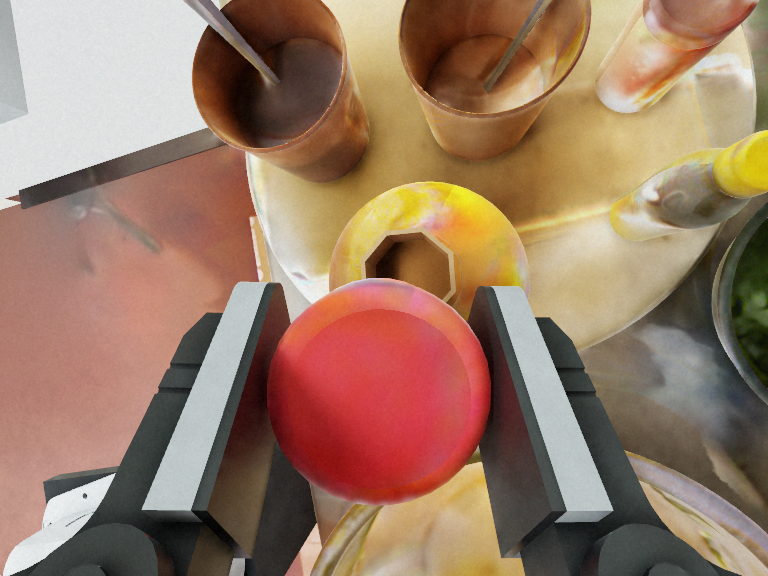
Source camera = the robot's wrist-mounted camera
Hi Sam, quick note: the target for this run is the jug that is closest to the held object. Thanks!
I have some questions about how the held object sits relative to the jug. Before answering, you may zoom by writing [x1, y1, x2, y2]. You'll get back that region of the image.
[260, 160, 600, 500]
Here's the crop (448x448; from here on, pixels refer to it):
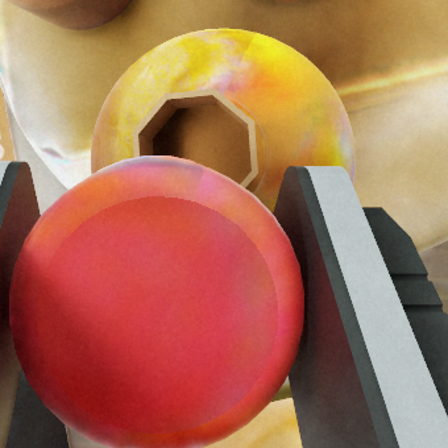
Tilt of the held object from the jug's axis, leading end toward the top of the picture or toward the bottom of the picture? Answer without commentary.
up
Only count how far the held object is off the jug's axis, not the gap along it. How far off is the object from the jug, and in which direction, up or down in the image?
19.8 mm down
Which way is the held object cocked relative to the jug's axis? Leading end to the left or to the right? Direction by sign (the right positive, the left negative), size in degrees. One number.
-12.5
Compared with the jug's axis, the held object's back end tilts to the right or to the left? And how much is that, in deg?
right, 12.5 deg
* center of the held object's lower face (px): (156, 267)
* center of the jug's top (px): (193, 152)
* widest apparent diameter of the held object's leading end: 225 px
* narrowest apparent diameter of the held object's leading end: 220 px
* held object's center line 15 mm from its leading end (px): (157, 297)
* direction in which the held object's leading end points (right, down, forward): [-0.03, -0.06, 1.00]
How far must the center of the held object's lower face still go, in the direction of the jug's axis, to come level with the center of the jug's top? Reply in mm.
Unclear when looking along the axis: probably 30 to 42 mm. A look from the side would help.
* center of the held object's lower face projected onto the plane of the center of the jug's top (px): (187, 239)
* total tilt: 13.1 deg
